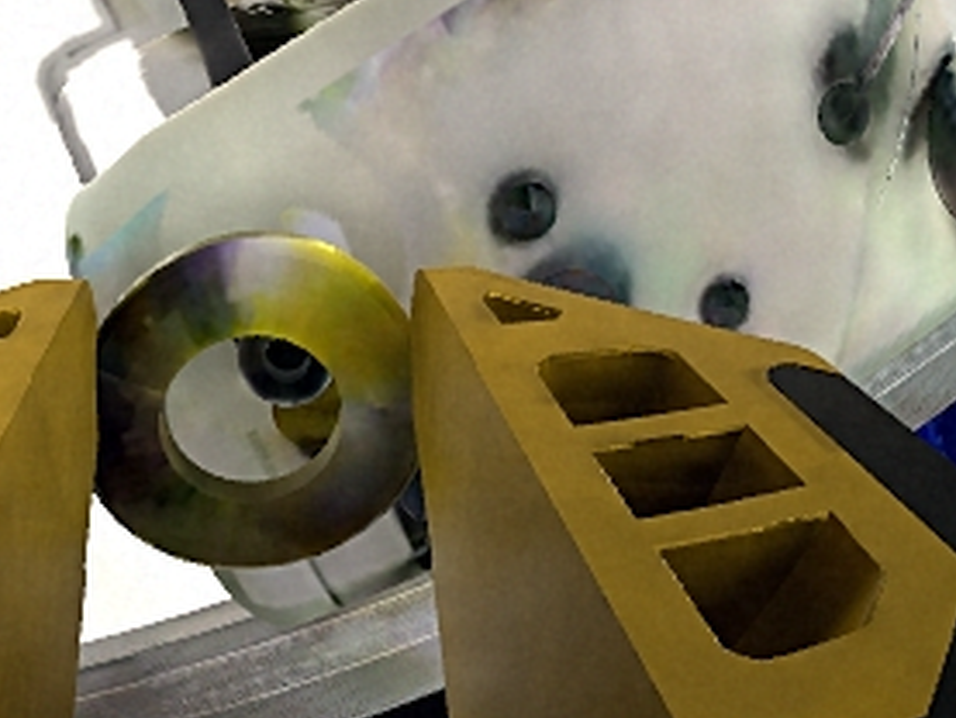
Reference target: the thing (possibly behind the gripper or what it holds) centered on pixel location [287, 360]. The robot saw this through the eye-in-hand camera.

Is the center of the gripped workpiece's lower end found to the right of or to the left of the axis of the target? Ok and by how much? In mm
4.2 mm left
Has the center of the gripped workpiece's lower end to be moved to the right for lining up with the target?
Yes
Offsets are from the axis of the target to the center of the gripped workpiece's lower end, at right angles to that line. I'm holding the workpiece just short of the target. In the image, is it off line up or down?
down
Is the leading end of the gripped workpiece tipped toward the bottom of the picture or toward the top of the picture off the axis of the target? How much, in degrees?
5° up
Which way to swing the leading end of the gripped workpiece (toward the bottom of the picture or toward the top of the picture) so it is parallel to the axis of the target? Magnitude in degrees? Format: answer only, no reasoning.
5° down
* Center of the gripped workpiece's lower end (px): (248, 401)
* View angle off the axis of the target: 14°
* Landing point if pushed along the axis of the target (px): (250, 373)
